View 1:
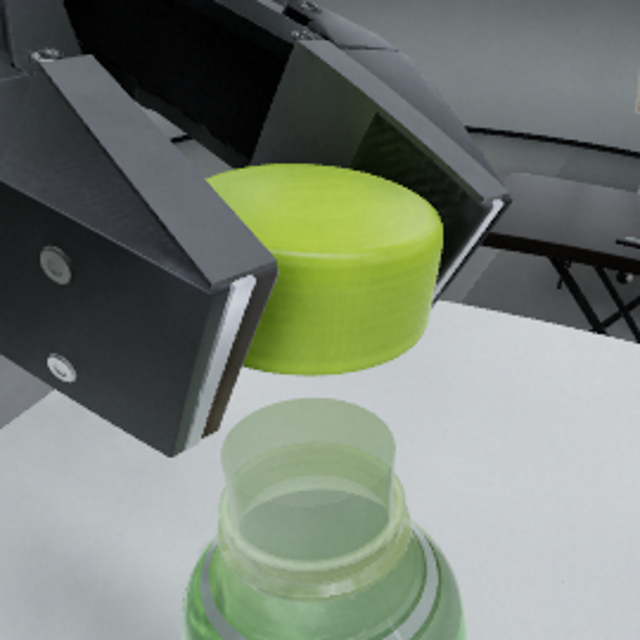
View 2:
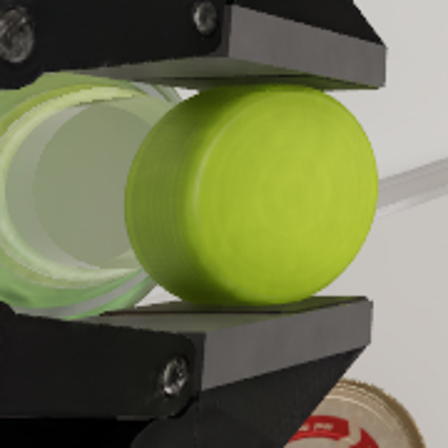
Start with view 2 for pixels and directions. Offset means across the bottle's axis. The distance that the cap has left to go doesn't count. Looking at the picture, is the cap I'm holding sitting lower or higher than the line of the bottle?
lower
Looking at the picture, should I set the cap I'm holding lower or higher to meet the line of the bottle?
higher
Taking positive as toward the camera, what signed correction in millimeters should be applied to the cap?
+3.1 mm
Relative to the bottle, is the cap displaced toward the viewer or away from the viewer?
Away from the viewer
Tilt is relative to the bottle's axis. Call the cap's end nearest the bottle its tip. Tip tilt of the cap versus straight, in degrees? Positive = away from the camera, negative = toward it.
-9°
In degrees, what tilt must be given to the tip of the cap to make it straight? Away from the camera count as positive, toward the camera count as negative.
+9°
